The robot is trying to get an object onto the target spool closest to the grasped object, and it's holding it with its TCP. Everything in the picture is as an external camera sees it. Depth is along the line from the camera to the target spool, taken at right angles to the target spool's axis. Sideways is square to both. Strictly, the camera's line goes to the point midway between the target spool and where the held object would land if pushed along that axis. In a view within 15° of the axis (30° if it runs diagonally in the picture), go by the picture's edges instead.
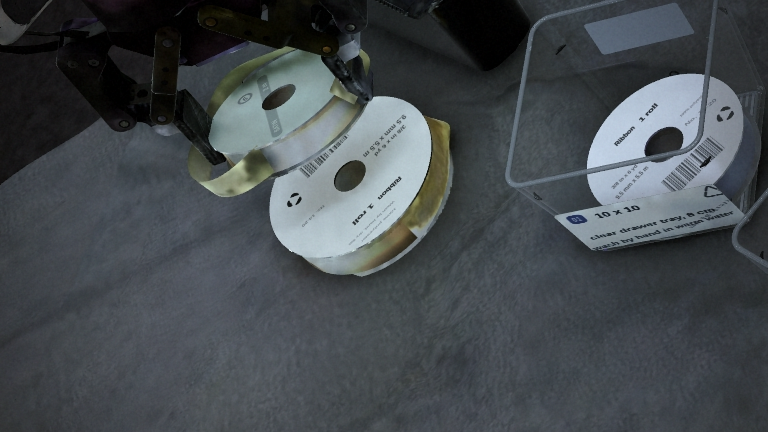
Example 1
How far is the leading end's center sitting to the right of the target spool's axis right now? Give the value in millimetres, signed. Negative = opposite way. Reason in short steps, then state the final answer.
Leading end at [298, 126], target spool at [348, 175]
Gap along the axis ≈ 45.9 mm
Pushed straight on, it lands at [347, 176]
Its miss has a component of 1.8 px left
Scale that way ≈ 1.95 px/mm
Offset = 1.8 / 1.95 = 0.9 mm
Answer: -0.9

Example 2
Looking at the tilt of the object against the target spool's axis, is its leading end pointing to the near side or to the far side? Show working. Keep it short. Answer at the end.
Leading end at [298, 126]
30 mm back along its center line: [267, 81]
If it were straight, that would be at [265, 92]
The difference has a component of 8.3 px to the far side
At about 1.23 px/mm, that's 8.3 / 1.23 = 6.7 mm
Its top leans asin(6.7 / 30) = 13° that way, so its leading end points to the near side
Answer: Near side

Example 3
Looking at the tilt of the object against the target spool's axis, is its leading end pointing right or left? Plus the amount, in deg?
Left, 8°
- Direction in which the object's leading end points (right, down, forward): [0.50, 0.73, 0.47]
